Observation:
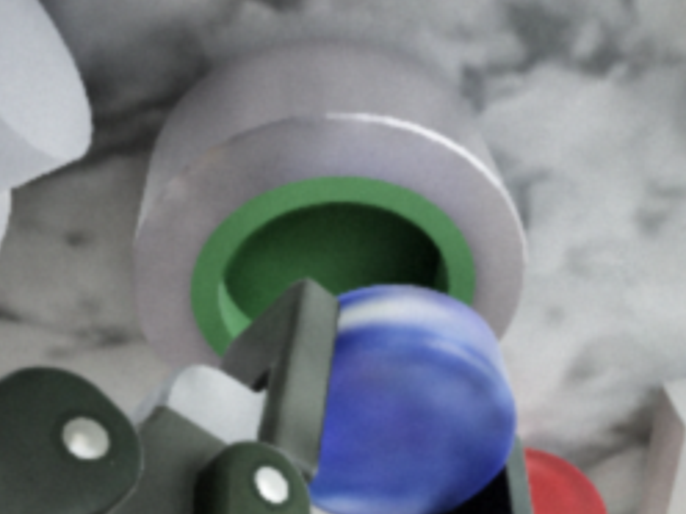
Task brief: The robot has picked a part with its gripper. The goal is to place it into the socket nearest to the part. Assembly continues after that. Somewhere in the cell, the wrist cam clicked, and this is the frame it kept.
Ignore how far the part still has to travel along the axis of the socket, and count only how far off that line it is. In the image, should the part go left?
Yes
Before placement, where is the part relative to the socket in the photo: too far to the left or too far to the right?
It's too far to the right.
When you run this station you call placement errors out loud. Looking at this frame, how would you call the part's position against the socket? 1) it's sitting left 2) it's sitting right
2
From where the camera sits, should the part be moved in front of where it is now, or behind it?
in front
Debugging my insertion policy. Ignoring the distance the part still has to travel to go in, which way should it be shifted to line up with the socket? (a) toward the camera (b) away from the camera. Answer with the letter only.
a
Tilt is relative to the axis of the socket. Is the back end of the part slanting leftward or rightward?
It slants leftward.
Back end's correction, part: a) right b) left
a
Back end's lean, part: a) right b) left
b
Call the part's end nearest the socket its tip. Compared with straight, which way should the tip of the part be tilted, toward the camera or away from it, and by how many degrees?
Toward the camera, 9°
